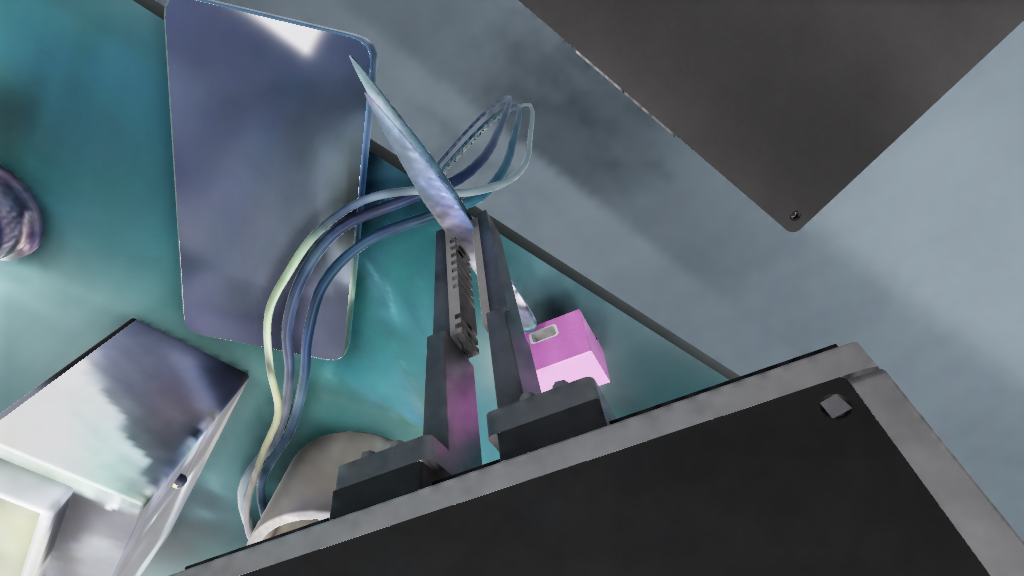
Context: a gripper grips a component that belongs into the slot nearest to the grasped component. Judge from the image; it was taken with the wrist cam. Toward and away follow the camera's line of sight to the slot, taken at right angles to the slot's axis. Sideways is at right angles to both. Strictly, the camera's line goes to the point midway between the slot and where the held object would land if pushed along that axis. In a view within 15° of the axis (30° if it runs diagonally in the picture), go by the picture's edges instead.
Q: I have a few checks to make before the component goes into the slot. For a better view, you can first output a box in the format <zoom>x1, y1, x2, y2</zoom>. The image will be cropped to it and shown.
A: <zoom>470, 290, 570, 390</zoom>
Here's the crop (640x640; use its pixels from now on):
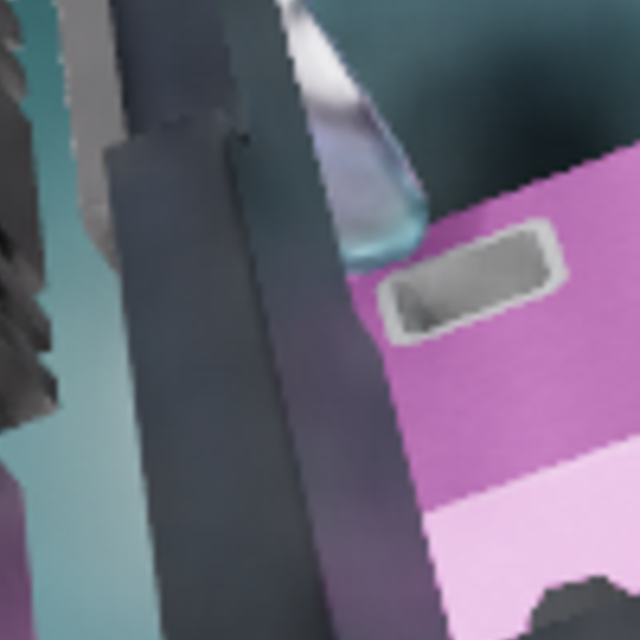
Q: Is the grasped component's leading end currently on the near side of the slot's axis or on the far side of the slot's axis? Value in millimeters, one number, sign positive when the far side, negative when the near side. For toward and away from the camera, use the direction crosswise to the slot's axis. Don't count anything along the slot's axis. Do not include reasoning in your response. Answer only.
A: 5.3
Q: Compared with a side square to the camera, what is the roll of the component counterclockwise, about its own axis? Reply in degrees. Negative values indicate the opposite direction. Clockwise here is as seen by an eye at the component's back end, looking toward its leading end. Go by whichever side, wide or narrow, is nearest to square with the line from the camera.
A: -19
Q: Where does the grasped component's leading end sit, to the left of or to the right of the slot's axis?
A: Left
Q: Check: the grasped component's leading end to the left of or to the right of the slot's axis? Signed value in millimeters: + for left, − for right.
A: 3.7
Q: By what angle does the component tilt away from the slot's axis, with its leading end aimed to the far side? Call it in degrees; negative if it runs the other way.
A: -2
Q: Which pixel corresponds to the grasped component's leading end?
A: [383, 251]
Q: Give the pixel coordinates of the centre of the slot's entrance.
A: [470, 282]
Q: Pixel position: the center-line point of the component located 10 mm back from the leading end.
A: [329, 171]
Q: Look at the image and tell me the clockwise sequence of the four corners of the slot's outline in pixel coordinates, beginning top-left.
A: [390, 280], [537, 224], [552, 284], [402, 341]
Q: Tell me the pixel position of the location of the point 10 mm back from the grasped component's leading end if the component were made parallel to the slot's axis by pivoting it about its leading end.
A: [328, 175]
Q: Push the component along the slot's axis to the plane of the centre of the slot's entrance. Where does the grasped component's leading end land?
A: [393, 264]
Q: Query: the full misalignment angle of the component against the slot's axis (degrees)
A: 2 degrees
